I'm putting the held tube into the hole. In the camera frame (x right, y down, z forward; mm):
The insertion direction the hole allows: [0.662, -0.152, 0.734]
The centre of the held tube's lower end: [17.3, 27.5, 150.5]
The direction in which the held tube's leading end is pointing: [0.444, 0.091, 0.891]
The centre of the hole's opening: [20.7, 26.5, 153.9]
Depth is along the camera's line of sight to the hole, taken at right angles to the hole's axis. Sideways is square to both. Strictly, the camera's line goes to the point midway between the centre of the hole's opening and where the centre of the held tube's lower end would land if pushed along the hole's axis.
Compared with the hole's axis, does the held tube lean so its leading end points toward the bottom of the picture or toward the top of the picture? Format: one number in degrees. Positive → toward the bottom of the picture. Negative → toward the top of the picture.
5
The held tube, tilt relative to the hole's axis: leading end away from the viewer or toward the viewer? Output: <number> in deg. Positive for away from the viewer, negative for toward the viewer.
20
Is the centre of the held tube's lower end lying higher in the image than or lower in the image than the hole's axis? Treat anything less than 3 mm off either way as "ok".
ok
